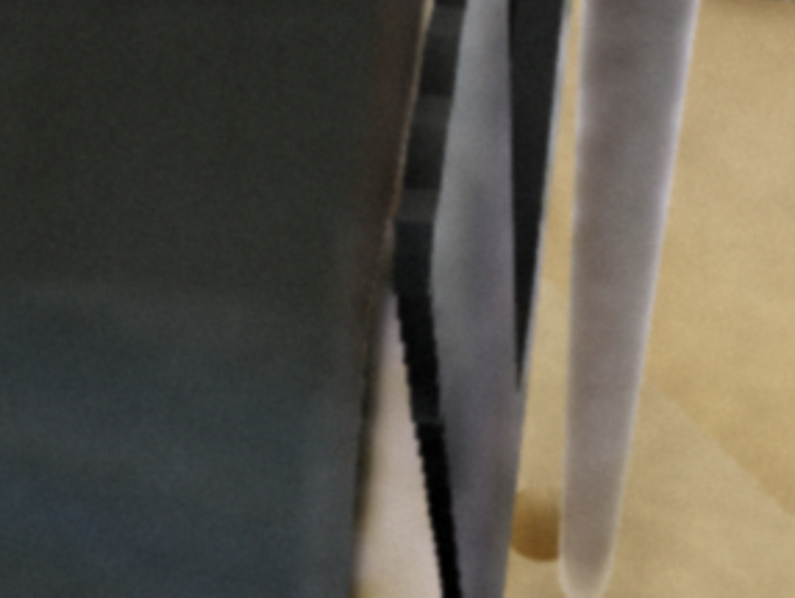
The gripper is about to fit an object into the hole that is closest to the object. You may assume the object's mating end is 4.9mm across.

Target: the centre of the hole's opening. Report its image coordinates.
(543, 523)
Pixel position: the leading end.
(584, 580)
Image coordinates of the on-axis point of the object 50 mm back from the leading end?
(610, 311)
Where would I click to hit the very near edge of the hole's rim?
(540, 561)
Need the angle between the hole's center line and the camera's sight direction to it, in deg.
31 degrees
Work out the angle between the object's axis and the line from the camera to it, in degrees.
19 degrees
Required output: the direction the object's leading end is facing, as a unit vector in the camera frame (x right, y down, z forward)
[-0.03, 0.58, 0.81]
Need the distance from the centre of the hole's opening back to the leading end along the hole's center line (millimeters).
7.6 mm
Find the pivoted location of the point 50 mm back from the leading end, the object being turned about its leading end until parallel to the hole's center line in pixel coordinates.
(619, 166)
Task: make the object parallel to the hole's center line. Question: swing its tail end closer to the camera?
No
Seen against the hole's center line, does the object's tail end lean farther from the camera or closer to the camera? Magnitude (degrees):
Closer, 12 degrees
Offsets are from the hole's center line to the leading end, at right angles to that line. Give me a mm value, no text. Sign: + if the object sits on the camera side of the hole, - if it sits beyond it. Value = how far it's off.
9.0
